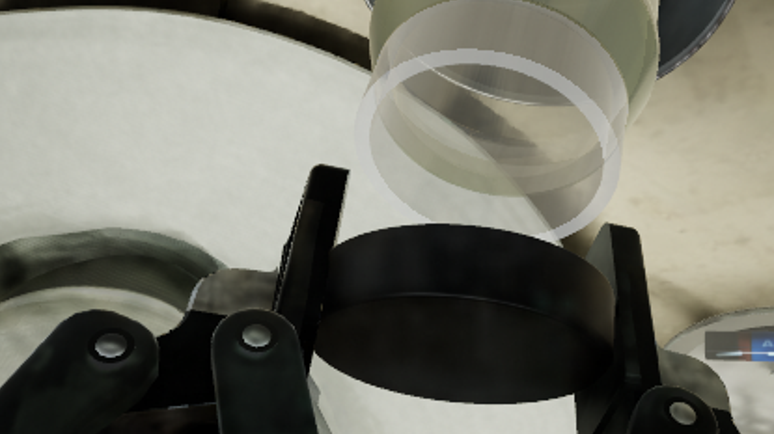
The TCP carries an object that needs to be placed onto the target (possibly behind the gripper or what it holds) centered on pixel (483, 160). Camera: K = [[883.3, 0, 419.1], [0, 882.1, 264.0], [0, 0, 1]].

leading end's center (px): [462, 294]
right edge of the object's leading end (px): [609, 313]
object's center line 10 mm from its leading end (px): [457, 350]
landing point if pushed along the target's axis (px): [470, 266]
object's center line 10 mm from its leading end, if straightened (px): [450, 343]

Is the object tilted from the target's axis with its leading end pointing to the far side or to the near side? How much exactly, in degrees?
11° to the near side

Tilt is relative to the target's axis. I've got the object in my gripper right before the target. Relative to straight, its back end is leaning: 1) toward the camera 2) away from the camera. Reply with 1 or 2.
2

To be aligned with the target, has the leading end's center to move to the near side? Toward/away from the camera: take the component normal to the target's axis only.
yes

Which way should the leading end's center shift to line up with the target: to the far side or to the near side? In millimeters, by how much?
25.6 mm to the near side

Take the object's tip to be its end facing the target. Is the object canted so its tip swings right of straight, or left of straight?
Left
